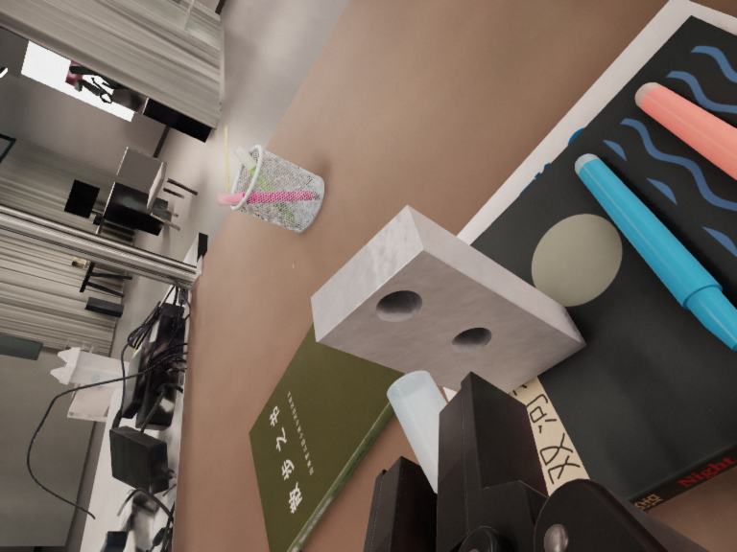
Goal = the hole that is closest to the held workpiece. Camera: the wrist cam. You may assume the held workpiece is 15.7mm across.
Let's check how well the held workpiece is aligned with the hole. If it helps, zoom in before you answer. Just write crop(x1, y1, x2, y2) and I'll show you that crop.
crop(300, 260, 520, 480)
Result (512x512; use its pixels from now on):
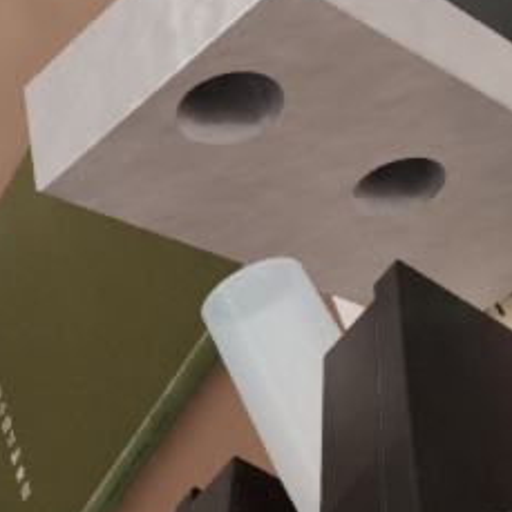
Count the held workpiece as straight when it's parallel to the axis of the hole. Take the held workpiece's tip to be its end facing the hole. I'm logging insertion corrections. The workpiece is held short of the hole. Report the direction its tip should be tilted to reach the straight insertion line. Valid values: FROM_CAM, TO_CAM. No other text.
FROM_CAM
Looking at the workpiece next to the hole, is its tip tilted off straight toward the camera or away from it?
Its tip is tilted off toward the camera.
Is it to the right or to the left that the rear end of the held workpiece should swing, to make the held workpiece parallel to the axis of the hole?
Left
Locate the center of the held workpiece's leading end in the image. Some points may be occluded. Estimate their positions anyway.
[252, 292]
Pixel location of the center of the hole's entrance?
[230, 109]
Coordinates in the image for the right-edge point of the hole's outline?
[284, 94]
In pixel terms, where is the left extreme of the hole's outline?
[176, 123]
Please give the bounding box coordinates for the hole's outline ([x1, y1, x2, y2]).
[175, 71, 284, 144]
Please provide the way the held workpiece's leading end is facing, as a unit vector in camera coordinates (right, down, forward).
[-0.39, -0.68, 0.63]
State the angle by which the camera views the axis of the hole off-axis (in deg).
52 deg
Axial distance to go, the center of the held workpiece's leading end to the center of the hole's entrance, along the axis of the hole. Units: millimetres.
31.7 mm
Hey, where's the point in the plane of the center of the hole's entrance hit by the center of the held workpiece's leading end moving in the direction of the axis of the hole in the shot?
[206, 117]
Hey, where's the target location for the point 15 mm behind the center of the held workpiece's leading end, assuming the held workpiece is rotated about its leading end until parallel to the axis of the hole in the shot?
[279, 393]
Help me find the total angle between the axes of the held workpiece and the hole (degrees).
13 deg
